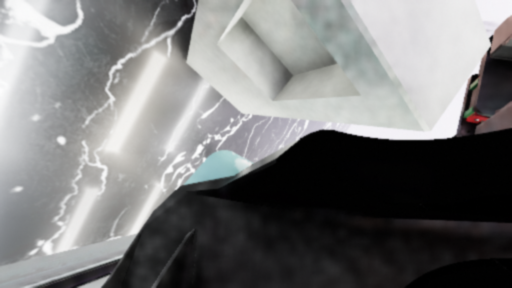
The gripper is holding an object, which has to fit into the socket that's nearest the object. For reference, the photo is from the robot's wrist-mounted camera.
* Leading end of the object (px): [267, 175]
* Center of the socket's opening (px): [270, 63]
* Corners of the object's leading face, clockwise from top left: [228, 147], [283, 174], [328, 218], [260, 175]
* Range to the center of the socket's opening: 6.0 cm
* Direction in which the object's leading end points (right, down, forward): [0.63, -0.75, 0.18]
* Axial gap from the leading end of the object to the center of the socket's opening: 23.8 mm
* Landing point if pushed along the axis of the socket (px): [310, 120]
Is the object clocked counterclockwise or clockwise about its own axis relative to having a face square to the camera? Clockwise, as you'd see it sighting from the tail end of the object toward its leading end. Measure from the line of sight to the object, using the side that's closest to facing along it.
Clockwise
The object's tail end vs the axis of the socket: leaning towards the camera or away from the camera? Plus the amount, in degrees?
Towards, 5°
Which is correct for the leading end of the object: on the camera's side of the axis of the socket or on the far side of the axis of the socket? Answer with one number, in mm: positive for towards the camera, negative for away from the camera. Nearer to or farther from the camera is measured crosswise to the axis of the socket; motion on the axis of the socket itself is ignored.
-15.3
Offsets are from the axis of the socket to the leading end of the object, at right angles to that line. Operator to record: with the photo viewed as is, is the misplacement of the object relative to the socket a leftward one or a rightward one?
Rightward
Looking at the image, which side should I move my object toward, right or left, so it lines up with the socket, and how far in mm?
Left, 20.2 mm
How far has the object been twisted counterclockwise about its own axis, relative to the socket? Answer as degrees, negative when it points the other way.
-2
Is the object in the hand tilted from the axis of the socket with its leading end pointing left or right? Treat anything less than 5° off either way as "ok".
ok
